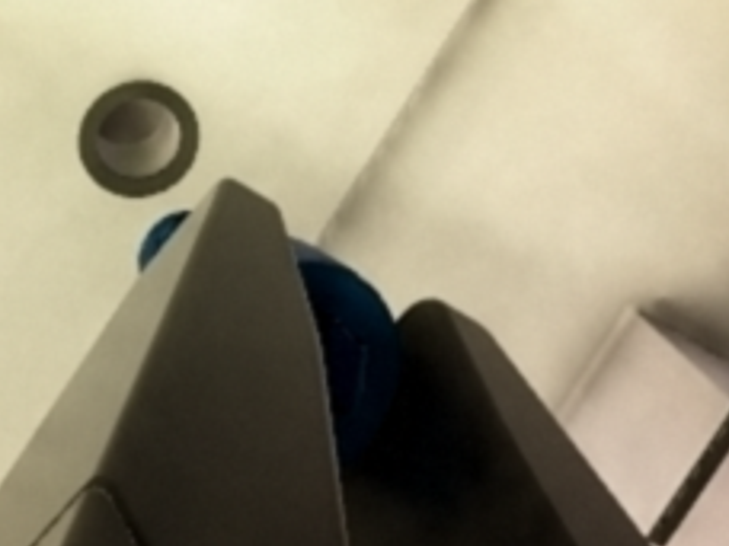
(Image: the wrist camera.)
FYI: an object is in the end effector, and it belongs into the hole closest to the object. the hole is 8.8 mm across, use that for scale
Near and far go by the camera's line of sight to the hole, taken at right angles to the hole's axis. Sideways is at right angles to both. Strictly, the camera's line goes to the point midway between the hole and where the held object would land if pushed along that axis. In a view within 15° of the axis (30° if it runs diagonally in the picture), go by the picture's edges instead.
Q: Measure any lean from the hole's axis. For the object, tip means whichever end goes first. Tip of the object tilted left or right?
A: Left
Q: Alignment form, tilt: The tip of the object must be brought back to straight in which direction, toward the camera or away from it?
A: The tip must be brought back 11° toward the camera.
